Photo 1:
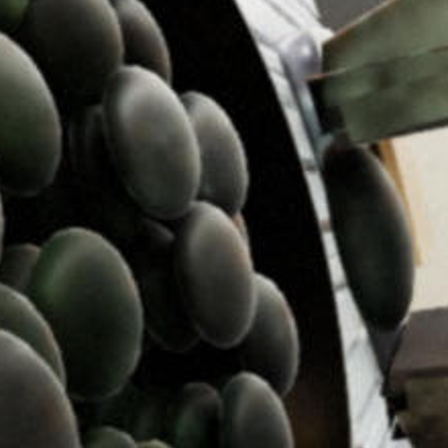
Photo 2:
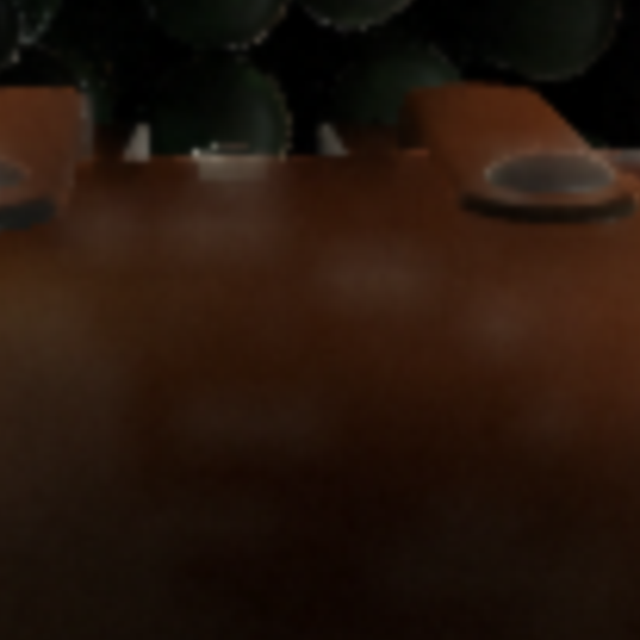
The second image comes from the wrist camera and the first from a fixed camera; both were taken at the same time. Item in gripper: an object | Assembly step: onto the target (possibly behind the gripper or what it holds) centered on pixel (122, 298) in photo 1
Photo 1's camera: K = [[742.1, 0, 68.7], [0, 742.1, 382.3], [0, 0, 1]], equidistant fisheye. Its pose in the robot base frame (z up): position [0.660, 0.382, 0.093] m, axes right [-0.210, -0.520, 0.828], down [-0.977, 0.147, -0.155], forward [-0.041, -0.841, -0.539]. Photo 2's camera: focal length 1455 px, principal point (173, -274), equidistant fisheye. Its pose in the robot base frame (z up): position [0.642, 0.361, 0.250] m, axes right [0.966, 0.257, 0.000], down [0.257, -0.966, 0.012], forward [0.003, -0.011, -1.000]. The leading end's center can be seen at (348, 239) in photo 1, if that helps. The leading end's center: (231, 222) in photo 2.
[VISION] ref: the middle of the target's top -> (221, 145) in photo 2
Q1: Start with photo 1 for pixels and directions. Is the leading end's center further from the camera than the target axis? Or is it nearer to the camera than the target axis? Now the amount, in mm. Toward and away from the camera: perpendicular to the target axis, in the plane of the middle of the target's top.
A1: Further, 2 mm
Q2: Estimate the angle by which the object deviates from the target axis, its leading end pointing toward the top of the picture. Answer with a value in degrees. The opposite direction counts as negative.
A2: -0.7
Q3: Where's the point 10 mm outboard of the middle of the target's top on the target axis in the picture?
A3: (199, 280)
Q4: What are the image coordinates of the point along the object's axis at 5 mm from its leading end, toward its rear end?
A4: (393, 228)
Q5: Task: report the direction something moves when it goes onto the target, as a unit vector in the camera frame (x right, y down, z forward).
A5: [-0.83, 0.16, 0.54]
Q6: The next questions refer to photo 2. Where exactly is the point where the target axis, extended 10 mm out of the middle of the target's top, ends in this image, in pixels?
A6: (223, 167)
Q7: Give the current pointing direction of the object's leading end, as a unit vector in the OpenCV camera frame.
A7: [-0.01, -0.02, 1.00]
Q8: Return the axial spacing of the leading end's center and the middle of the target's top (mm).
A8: 27 mm
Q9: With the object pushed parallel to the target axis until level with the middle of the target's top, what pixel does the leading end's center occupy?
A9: (224, 156)
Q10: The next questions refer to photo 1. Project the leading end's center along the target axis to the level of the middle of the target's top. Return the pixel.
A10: (126, 291)
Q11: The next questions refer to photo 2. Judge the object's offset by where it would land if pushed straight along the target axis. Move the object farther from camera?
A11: No
